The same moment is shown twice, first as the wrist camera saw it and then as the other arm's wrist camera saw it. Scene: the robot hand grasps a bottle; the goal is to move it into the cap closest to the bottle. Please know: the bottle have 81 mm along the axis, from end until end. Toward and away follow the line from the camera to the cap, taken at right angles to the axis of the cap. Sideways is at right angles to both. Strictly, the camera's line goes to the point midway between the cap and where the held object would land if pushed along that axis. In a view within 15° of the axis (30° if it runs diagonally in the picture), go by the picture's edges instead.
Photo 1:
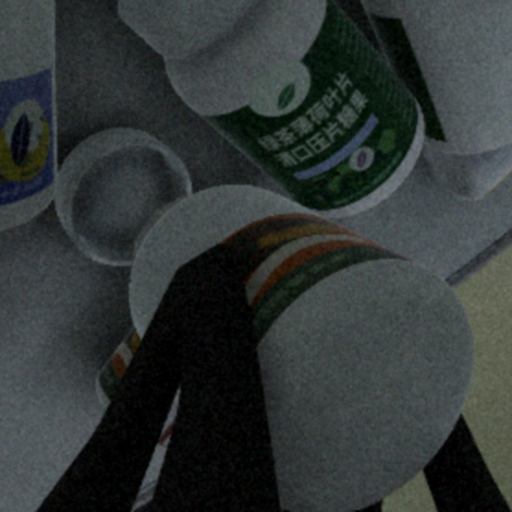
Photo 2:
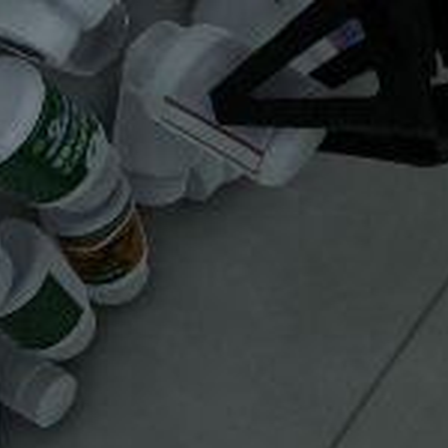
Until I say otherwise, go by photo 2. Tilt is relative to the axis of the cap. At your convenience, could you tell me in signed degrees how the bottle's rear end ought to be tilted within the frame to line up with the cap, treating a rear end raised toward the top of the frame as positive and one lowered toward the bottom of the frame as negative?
+7°

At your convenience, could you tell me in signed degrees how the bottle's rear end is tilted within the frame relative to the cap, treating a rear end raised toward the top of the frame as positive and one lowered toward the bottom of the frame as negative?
-7°

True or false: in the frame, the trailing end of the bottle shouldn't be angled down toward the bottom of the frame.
True

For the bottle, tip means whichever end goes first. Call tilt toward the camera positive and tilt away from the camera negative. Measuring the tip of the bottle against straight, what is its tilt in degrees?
+6°

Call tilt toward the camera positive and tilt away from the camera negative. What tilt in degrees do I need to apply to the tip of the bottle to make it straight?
-6°

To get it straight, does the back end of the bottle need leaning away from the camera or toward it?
Toward the camera

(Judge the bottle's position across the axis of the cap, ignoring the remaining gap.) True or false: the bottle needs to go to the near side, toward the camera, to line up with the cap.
False

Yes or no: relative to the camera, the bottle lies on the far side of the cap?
No
